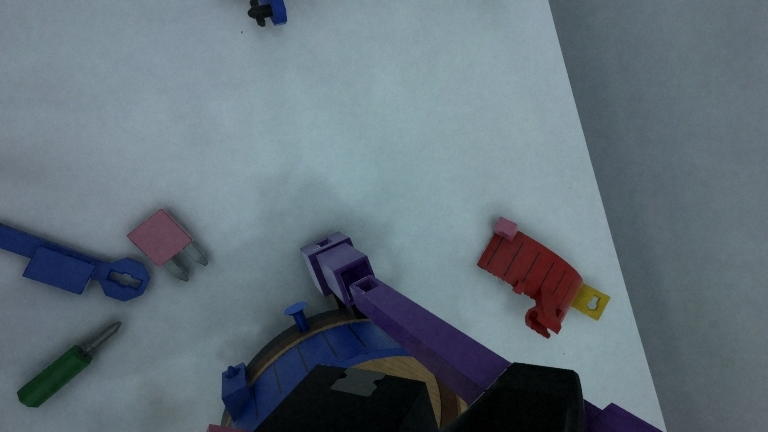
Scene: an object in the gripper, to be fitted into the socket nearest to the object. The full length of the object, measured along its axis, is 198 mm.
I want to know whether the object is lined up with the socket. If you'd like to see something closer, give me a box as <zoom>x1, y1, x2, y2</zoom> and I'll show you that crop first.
<zoom>300, 240, 400, 340</zoom>
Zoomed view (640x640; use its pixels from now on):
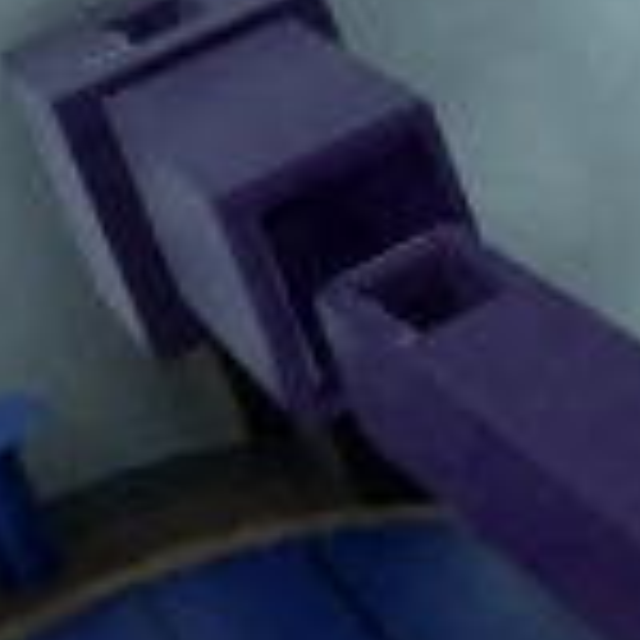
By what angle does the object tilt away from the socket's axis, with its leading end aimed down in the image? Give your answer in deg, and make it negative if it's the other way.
-2.1
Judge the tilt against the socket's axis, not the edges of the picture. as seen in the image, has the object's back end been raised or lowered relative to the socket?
it's been lowered.
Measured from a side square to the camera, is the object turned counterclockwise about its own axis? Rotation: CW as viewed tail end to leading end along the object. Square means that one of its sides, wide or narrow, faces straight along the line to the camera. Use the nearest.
No
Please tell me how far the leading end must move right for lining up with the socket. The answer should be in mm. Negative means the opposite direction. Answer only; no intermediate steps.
1
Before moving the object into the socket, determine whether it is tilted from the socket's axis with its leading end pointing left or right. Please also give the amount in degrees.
Left, 5.0°
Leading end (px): (386,310)
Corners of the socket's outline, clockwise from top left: (243,209), (417,130), (486,316), (316,398)
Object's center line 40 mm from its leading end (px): (566,444)
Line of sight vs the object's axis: 28.8°
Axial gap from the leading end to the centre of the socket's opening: 11 mm
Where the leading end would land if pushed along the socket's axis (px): (353,282)
